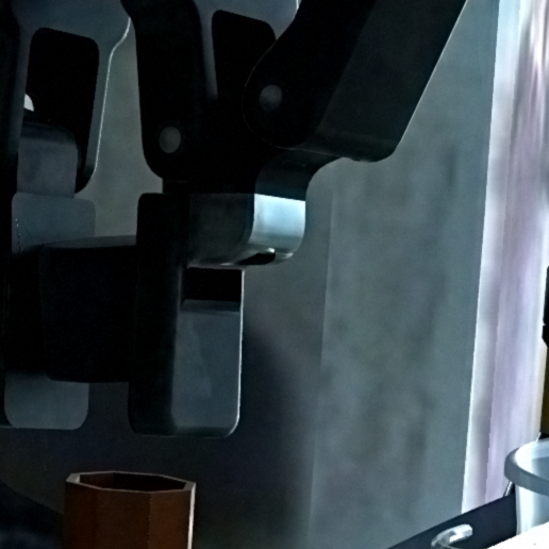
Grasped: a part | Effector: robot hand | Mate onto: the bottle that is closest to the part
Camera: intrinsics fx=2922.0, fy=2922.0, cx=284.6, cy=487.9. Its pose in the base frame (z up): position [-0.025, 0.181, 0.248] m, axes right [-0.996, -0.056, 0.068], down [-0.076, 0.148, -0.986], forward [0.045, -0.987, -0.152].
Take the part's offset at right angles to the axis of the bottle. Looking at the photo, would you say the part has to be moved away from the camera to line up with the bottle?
Yes

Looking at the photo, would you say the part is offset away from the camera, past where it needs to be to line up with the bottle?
No

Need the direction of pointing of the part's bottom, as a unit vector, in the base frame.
[-0.12, -0.02, -0.99]

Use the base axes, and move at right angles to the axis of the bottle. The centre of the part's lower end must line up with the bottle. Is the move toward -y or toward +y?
-y

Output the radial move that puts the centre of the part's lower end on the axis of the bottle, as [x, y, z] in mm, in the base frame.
[-1.6, -2.8, 0.0]

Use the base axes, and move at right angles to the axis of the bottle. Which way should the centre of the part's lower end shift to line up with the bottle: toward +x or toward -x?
-x

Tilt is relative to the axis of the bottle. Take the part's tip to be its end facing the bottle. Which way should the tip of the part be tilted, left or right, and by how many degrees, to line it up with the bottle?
Left, 6.8 degrees

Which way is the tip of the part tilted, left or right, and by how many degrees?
Right, 6.8 degrees

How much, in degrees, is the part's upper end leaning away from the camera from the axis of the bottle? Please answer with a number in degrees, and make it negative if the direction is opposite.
-0.3

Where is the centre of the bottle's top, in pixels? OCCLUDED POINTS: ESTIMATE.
(130, 481)

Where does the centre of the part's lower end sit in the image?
(125, 374)

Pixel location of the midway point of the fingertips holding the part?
(107, 430)

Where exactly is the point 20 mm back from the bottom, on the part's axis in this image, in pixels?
(118, 250)

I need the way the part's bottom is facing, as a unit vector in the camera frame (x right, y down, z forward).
[0.05, 0.99, 0.16]

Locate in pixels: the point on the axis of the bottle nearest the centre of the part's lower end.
(137, 373)

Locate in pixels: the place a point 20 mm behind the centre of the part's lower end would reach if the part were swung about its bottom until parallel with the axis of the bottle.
(132, 250)

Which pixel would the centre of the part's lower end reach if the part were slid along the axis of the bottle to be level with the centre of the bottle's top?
(118, 483)
